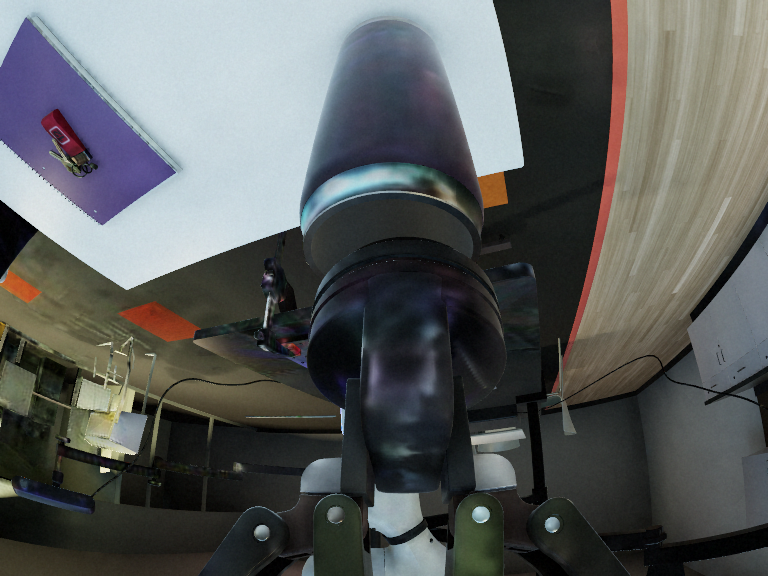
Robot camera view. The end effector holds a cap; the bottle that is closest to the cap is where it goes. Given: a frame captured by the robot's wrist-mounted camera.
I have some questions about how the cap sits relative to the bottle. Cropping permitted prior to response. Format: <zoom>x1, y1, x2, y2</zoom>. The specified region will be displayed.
<zoom>200, 120, 600, 520</zoom>
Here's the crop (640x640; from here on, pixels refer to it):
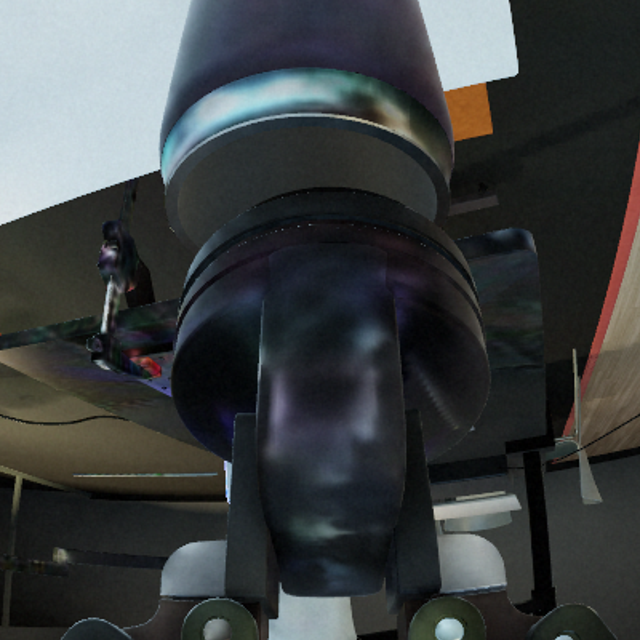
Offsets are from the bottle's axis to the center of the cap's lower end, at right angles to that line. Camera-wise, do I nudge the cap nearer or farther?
nearer
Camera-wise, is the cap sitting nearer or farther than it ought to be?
farther
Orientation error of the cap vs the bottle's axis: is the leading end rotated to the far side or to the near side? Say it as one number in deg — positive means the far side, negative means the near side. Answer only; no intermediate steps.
+21
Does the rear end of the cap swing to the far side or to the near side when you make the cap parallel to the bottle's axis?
far side
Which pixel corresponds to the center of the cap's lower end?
x=328, y=296
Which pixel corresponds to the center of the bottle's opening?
x=307, y=217
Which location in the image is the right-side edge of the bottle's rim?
x=436, y=215
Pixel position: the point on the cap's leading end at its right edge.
x=453, y=294
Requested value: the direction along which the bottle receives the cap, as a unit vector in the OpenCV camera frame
[0.00, -0.86, 0.50]
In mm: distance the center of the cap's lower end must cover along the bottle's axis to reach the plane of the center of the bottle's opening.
17.3 mm
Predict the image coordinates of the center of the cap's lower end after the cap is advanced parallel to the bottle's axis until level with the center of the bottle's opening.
x=327, y=243
